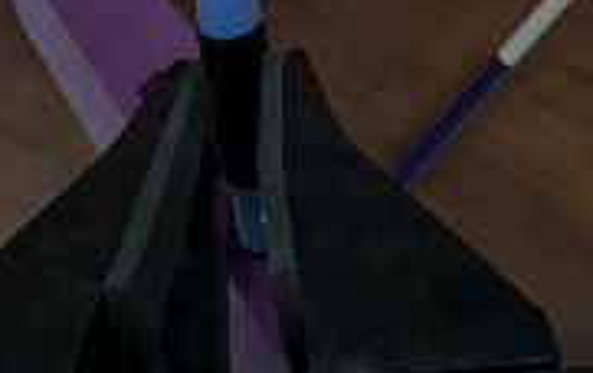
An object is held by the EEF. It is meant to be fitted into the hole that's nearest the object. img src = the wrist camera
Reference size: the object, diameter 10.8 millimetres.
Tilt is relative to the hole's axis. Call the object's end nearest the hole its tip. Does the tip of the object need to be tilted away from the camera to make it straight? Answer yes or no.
yes
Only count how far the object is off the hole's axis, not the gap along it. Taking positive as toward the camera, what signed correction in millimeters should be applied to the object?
-2.6 mm
